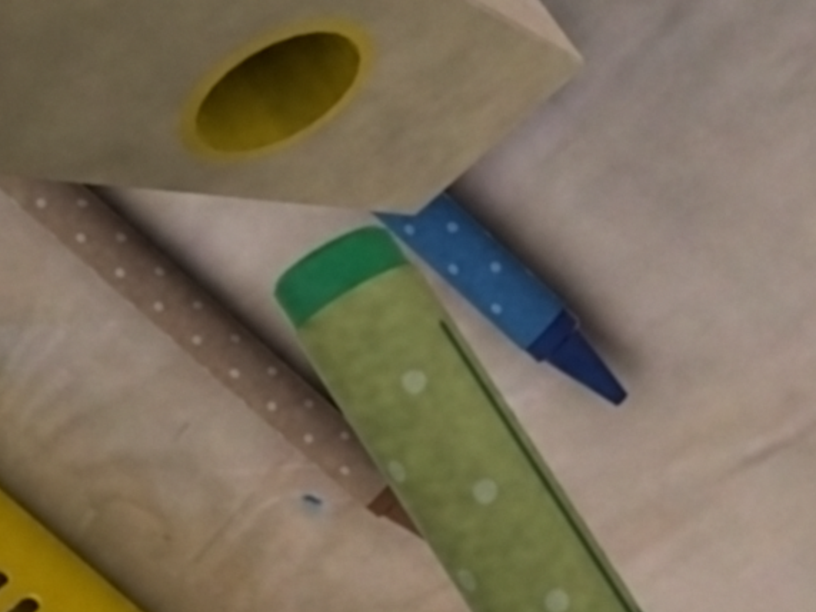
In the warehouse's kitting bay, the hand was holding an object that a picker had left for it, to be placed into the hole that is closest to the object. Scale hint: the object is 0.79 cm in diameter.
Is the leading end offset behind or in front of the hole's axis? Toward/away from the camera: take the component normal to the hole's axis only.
in front
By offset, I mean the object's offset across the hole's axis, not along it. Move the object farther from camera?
Yes
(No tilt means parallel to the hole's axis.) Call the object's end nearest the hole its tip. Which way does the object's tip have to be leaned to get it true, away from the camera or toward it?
Away
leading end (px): [329, 258]
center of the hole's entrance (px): [281, 94]
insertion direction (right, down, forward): [-0.58, -0.80, 0.13]
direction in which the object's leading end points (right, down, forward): [-0.55, -0.84, 0.02]
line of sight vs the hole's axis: 62°
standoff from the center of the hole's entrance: 10.7 mm
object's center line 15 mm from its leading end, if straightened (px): [475, 472]
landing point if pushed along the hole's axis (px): [231, 114]
